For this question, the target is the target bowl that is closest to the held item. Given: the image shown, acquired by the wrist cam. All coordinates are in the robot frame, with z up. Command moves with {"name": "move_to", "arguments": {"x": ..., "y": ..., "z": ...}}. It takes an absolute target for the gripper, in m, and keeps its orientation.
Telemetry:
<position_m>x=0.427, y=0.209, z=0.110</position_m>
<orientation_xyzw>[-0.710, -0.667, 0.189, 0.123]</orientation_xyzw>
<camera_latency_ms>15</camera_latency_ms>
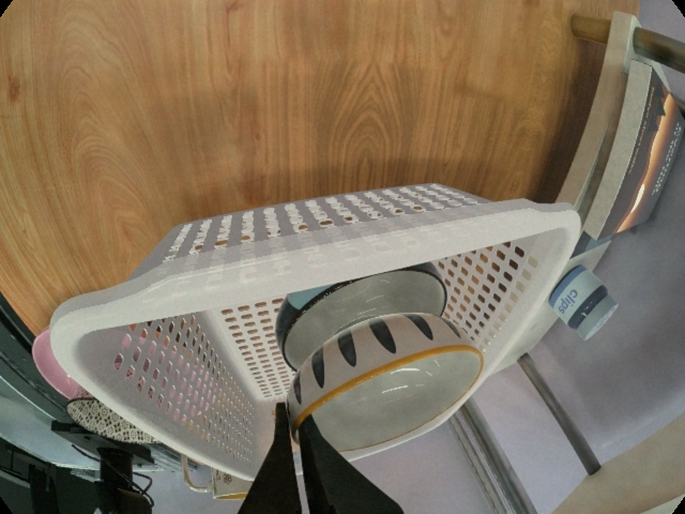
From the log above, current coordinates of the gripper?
x=0.427, y=0.209, z=0.110

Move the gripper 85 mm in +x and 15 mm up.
{"name": "move_to", "arguments": {"x": 0.512, "y": 0.209, "z": 0.125}}
